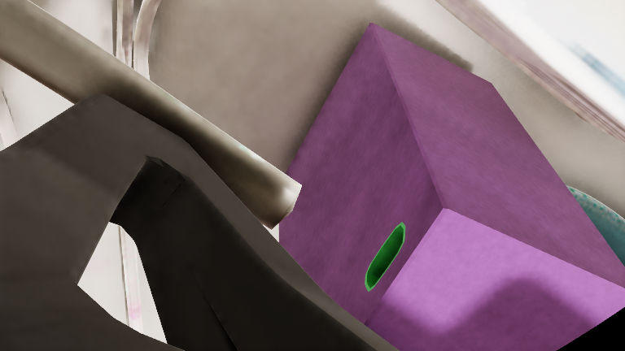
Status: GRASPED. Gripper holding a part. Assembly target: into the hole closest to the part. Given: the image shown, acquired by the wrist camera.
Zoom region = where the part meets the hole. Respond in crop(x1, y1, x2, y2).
crop(120, 40, 410, 330)
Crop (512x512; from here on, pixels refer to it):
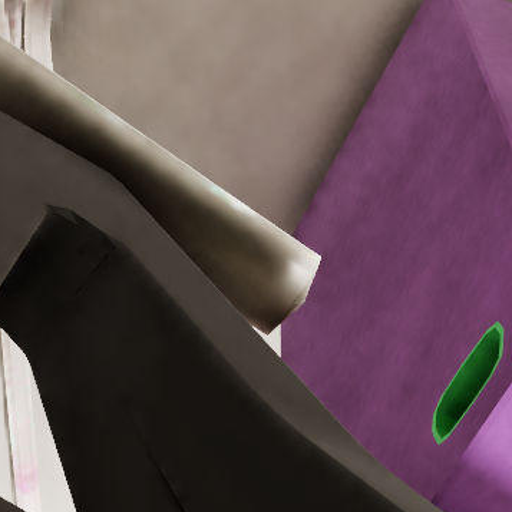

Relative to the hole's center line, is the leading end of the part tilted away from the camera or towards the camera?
Towards

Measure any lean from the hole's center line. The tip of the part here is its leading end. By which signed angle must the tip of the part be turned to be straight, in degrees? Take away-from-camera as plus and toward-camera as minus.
+8°

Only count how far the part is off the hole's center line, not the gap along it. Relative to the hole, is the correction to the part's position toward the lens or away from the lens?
Away from the lens

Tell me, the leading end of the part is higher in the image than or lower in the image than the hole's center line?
Higher

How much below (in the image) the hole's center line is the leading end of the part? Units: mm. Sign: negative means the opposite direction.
-1

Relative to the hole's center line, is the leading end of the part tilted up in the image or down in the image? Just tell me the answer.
Down

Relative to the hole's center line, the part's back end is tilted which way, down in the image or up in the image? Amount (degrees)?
Up, 9°

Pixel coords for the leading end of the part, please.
(304, 302)

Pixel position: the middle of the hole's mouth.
(467, 383)

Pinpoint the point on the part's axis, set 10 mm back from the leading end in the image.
(193, 232)

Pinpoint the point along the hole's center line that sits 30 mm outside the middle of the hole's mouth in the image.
(120, 237)

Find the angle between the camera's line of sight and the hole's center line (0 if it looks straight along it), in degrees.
68°

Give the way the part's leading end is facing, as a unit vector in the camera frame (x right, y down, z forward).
[0.84, 0.53, 0.10]

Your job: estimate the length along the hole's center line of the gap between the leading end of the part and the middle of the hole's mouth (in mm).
15 mm

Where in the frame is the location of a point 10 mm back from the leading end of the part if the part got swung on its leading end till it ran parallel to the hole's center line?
(184, 251)

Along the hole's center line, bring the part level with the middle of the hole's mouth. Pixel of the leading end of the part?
(474, 374)

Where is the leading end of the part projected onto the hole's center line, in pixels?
(297, 311)

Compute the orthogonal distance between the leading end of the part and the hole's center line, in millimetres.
1 mm

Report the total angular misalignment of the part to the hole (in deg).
12°
